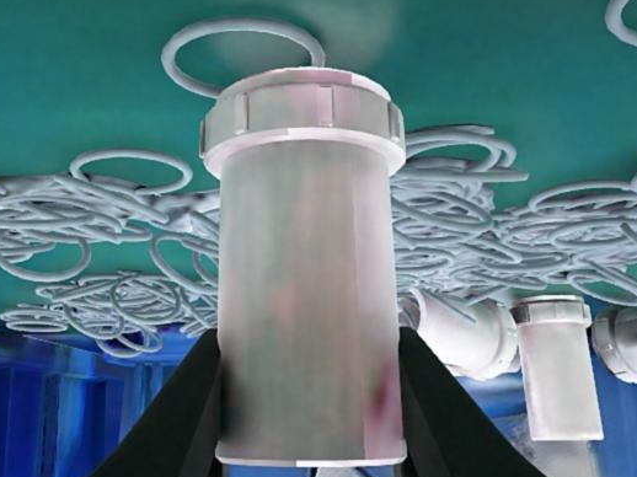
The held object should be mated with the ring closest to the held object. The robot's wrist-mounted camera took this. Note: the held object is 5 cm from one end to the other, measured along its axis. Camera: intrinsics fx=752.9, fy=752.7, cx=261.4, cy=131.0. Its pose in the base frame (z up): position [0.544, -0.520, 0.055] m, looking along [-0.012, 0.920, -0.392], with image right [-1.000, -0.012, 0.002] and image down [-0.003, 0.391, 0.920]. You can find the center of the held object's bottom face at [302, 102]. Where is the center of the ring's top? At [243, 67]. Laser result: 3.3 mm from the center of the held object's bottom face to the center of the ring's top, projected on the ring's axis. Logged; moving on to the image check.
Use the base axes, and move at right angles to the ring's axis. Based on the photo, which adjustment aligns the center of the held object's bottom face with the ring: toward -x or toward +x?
+x

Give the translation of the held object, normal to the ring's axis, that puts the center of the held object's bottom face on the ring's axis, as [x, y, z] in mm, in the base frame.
[9.1, -5.3, 0.0]

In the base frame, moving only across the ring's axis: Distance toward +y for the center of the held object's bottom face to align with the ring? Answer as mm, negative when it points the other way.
-5.3

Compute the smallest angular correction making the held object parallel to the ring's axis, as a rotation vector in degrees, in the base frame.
[2, 0, 0]

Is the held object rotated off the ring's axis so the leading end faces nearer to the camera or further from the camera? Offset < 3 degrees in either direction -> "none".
none

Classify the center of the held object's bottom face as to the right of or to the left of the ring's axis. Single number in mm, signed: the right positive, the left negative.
8.9

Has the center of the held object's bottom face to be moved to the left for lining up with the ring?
yes

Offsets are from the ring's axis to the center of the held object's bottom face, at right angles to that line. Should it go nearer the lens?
Yes

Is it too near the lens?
No

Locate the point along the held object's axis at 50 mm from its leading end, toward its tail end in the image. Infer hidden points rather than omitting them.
[310, 457]

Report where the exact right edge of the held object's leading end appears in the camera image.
[389, 101]

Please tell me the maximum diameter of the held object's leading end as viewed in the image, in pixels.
175 px

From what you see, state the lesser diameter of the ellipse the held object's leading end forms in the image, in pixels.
68 px

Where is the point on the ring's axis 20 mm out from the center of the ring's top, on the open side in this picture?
[241, 195]

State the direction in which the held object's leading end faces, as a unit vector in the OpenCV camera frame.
[0.00, -0.94, 0.35]

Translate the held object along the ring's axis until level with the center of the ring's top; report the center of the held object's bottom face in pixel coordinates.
[302, 83]
